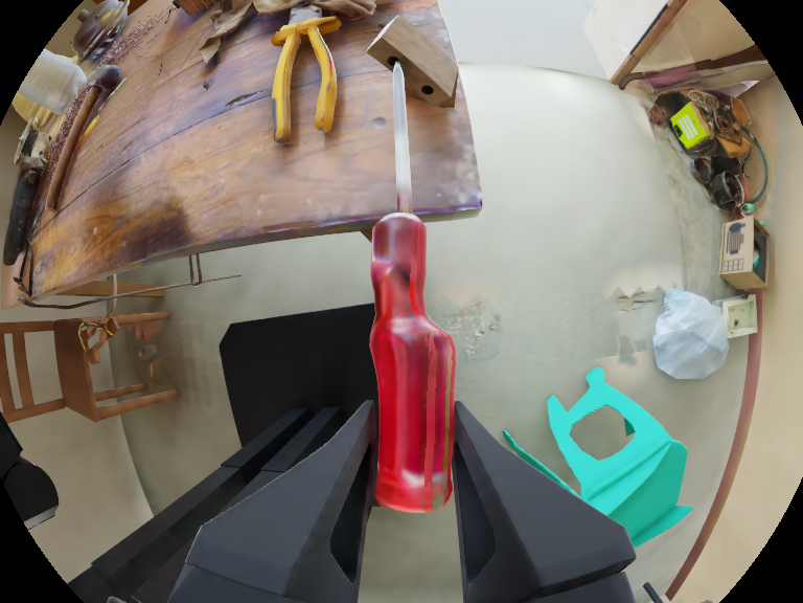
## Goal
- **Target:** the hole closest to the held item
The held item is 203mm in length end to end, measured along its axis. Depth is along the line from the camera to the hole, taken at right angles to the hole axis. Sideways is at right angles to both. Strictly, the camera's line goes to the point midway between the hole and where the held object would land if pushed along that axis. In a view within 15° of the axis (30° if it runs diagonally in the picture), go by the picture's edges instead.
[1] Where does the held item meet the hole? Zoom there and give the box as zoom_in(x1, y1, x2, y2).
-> zoom_in(320, 20, 430, 130)
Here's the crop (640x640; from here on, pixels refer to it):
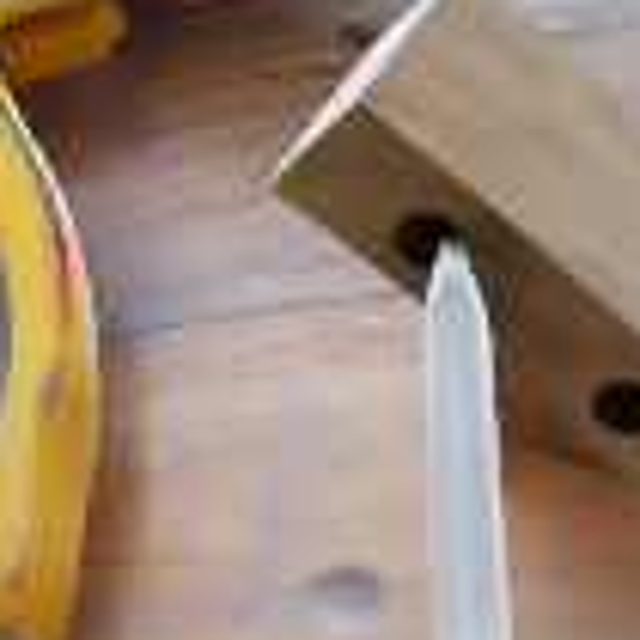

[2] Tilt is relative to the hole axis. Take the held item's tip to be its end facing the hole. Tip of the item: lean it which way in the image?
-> Right

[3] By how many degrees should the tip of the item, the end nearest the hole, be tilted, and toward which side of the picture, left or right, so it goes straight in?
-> 16° to the right

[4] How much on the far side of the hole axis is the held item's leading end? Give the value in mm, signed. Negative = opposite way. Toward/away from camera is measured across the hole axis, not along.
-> -1.6

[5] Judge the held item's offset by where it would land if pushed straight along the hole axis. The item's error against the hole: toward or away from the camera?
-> Toward

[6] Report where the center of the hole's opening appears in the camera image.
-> [428, 241]

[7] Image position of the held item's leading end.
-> [451, 247]

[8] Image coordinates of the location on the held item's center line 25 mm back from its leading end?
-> [454, 414]

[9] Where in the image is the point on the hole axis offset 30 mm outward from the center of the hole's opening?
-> [334, 408]

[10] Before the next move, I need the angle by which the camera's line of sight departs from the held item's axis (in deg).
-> 36

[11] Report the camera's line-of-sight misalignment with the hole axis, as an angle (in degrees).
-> 33

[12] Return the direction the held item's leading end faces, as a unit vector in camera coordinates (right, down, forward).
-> [-0.02, -0.99, 0.15]

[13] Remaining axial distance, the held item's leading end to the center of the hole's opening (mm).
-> 1.8 mm

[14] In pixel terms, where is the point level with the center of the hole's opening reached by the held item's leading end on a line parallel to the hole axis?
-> [456, 239]

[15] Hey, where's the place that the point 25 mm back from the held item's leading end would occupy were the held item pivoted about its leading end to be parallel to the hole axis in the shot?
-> [375, 386]
